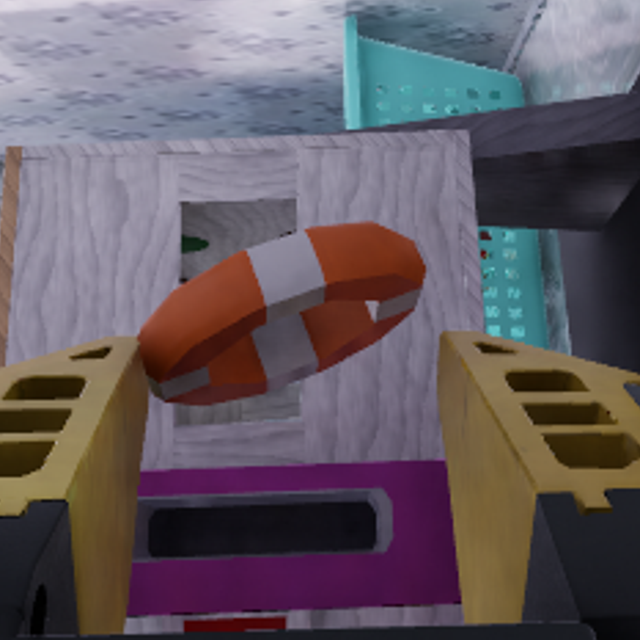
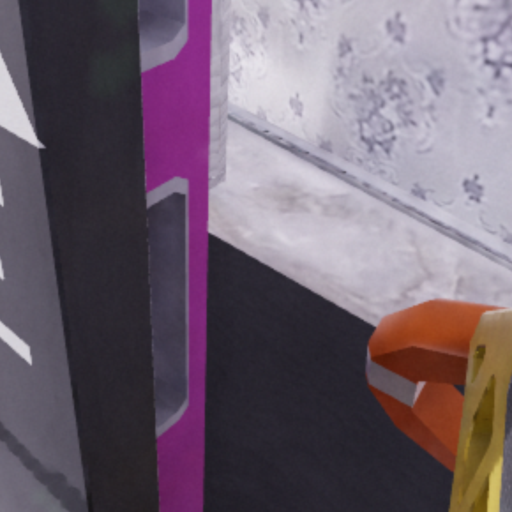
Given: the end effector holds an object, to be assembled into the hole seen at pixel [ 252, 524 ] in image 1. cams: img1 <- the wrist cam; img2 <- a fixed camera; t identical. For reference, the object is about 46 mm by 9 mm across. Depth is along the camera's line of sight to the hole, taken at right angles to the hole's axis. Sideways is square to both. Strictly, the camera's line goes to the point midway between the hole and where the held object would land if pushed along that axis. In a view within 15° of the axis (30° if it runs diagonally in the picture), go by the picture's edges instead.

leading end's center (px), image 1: [283, 361]
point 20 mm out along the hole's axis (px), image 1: [242, 519]
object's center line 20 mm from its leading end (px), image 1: [284, 323]
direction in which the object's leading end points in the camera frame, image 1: [-0.05, 0.53, 0.85]
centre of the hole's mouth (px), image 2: [164, 323]
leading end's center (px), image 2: [373, 346]
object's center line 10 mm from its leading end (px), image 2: [433, 376]
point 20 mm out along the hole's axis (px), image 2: [264, 392]
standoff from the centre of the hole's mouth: 23.3 mm
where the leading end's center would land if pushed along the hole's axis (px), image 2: [261, 281]
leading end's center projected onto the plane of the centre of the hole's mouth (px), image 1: [289, 382]
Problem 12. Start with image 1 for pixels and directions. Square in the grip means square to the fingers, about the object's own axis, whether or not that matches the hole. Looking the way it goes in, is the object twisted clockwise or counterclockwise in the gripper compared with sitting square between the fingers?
It's twisted counterclockwise in the gripper.
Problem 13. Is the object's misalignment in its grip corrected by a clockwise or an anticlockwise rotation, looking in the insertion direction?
Clockwise
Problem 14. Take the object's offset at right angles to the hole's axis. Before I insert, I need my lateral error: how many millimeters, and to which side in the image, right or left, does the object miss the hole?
6.5 mm, right
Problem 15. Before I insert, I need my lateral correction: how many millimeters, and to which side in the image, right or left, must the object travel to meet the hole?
6.5 mm, left
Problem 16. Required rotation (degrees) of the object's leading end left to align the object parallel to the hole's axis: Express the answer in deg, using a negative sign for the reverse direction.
-3
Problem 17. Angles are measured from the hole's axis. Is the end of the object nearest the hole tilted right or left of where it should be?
left
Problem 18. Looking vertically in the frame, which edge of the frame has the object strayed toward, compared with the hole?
The top edge
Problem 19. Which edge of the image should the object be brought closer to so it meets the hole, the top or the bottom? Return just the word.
bottom
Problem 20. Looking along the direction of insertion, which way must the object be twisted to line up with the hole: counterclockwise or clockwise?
clockwise
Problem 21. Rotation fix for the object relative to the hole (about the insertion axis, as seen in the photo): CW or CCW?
CW
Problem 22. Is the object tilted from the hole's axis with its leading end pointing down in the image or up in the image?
down
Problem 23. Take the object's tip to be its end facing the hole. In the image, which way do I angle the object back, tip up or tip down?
Tip up
